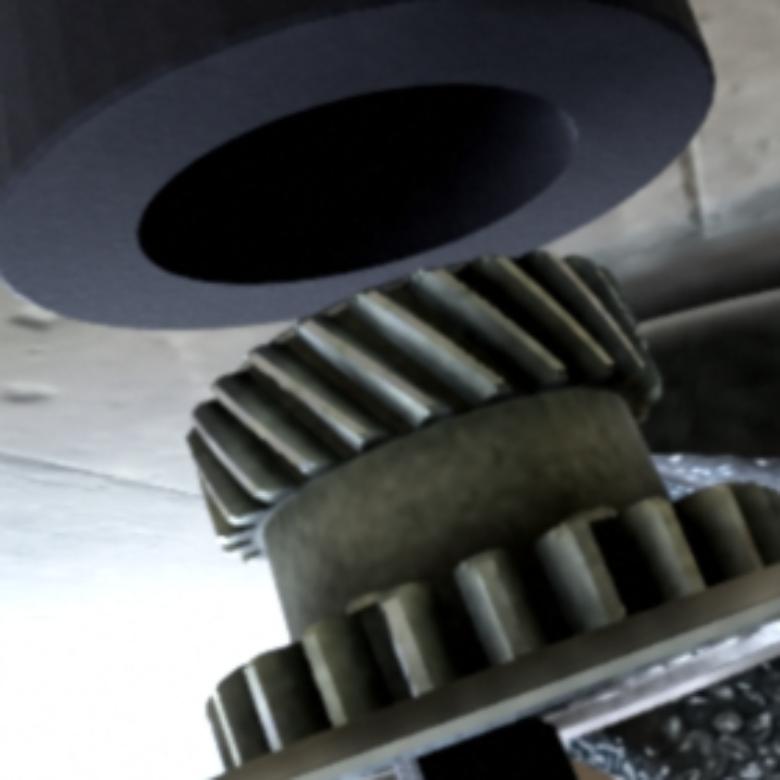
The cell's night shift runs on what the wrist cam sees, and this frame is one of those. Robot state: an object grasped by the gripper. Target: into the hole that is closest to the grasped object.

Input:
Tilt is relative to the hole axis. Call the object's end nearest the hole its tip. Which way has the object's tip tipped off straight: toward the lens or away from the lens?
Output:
Away from the lens, by 5°.
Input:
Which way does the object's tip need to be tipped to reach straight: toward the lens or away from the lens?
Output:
Toward the lens, by 5°.
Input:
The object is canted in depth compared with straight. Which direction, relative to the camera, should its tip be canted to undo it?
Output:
Toward the camera
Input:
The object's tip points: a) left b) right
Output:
a
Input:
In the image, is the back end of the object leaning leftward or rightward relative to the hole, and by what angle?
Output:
Rightward, 6°
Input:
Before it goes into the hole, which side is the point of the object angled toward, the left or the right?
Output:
It's angled toward the left.
